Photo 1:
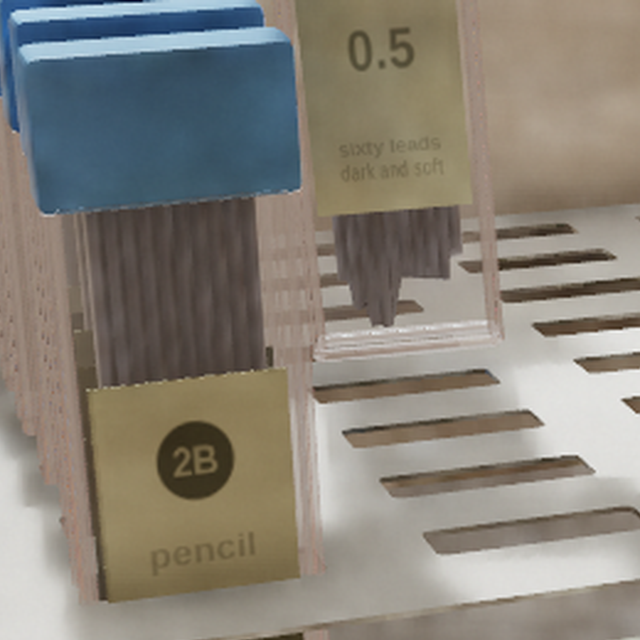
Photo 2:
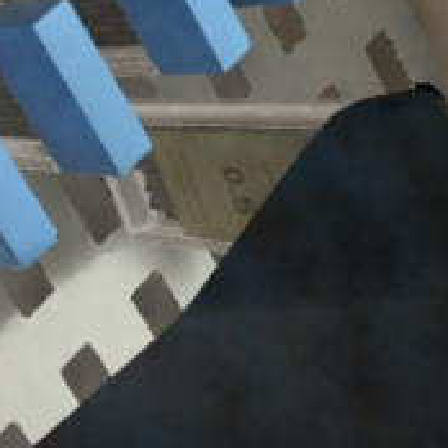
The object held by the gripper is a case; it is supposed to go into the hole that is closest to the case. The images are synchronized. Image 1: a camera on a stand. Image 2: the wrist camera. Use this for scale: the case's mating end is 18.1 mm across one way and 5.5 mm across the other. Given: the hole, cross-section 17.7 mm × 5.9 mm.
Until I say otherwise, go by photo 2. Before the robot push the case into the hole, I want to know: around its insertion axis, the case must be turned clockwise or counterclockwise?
Counterclockwise
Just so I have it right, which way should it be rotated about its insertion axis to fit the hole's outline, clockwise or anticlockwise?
Anticlockwise
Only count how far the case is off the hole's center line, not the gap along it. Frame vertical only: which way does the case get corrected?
Toward the bottom
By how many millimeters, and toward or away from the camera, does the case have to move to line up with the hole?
4.2 mm toward the camera.
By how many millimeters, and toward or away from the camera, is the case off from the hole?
4.2 mm away from the camera.
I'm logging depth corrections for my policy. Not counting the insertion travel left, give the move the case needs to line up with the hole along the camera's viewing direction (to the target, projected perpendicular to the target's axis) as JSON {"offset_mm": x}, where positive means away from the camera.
{"offset_mm": -4.2}
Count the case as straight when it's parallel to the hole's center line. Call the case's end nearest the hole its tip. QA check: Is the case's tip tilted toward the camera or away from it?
The tip is tilted 6° away from the camera.
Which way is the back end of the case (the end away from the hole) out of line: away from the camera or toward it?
Toward it
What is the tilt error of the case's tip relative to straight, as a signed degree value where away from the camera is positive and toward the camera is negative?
+6°
